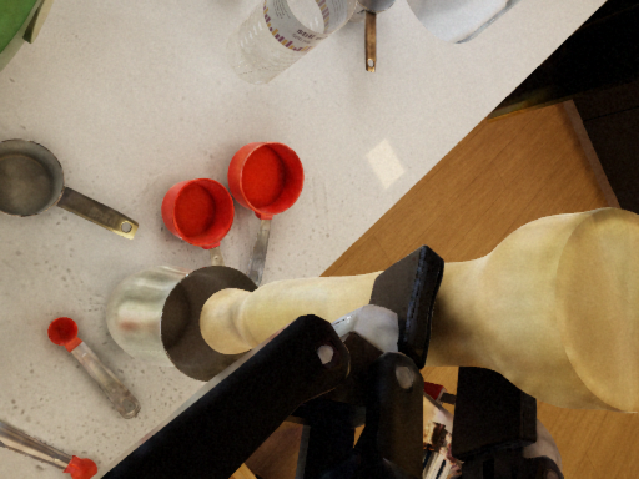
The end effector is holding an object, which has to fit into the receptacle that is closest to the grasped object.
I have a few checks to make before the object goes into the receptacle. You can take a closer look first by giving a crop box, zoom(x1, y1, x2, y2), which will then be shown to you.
zoom(140, 140, 410, 410)
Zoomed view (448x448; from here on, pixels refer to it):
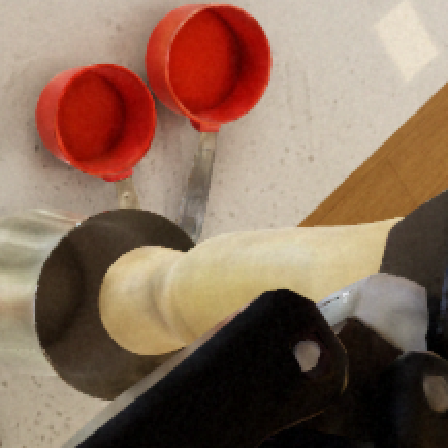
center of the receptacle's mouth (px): (127, 303)
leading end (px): (151, 300)
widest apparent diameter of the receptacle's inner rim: 190 px
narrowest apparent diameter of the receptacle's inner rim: 172 px
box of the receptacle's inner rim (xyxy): [35, 210, 209, 399]
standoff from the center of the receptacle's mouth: 26.0 mm
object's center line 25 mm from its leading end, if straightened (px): (179, 304)
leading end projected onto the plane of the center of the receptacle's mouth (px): (125, 296)
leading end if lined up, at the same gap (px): (153, 307)
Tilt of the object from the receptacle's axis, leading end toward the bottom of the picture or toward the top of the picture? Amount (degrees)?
3° down
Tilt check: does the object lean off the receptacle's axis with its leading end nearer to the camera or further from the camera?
further
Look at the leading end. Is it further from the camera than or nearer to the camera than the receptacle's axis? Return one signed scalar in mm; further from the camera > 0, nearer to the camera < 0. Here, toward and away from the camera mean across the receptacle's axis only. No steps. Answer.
-1.6
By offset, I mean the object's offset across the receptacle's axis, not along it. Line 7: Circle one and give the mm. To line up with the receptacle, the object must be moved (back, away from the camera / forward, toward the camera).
Back, away from the camera, 1.6 mm
